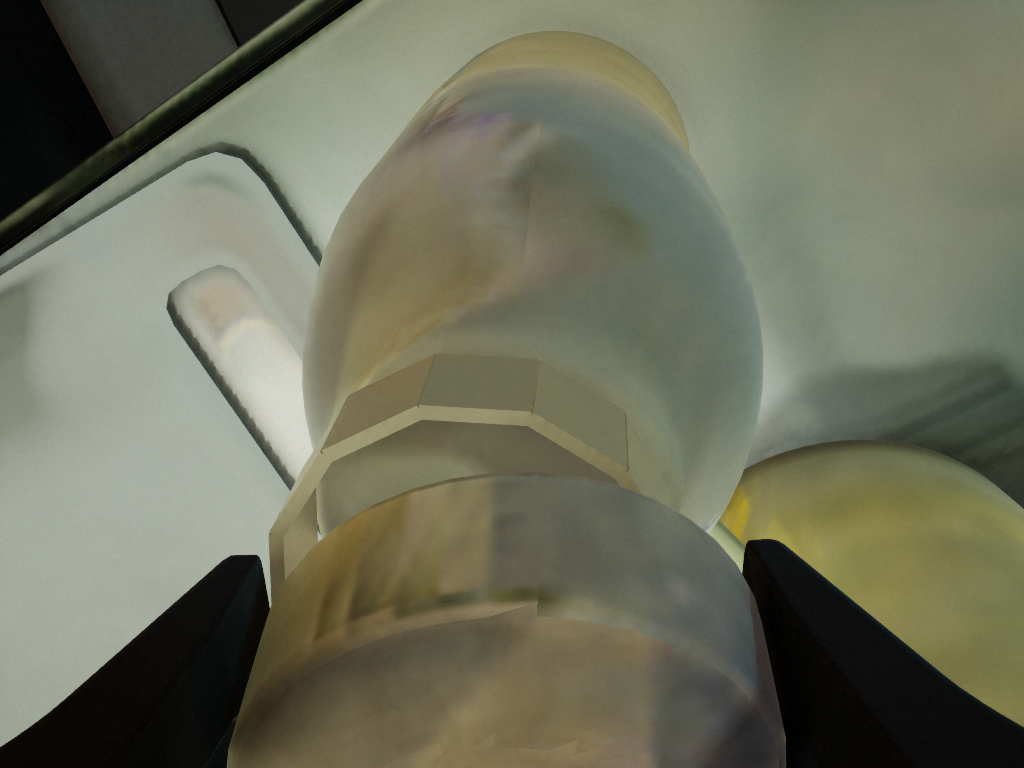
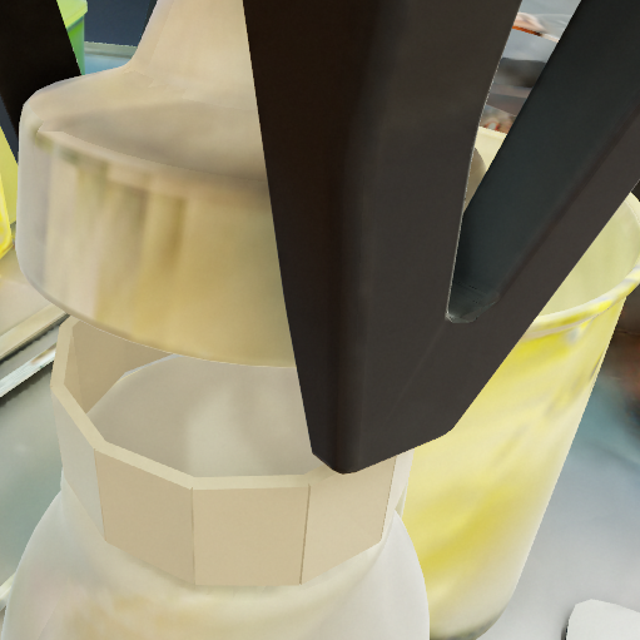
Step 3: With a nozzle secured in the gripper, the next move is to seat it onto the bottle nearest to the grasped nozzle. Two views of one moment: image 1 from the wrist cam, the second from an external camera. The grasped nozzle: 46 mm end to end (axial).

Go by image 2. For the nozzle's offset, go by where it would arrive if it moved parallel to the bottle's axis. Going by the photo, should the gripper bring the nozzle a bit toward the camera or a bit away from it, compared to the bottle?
A bit toward the camera, 4.7 mm.
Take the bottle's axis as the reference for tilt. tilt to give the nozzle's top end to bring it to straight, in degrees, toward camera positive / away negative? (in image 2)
+10°
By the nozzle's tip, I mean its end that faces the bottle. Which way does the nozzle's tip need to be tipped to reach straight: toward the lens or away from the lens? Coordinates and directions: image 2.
Away from the lens, by 10°.
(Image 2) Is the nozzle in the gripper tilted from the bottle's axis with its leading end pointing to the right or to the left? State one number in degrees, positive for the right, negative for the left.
-5
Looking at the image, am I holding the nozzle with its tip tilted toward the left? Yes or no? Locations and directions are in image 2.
Yes
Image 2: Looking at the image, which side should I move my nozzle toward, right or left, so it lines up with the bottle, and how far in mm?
Right, 0.9 mm
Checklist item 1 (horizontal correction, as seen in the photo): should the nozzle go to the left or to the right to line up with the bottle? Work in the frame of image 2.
Right
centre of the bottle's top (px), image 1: [469, 593]
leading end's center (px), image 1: [511, 654]
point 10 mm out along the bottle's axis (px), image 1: [458, 653]
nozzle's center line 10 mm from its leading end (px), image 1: [514, 740]
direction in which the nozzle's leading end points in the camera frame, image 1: [-0.03, -0.52, 0.85]
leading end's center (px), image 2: [225, 272]
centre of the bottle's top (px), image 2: [233, 349]
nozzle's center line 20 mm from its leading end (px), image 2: [245, 78]
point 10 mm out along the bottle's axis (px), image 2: [234, 270]
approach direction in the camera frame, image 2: [0.05, 0.81, 0.59]
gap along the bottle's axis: 6.6 mm
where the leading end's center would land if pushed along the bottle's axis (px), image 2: [225, 322]
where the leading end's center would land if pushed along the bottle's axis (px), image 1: [516, 614]
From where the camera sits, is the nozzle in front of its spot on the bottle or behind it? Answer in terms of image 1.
behind
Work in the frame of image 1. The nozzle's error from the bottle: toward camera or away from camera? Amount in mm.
Away from camera, 1.5 mm.
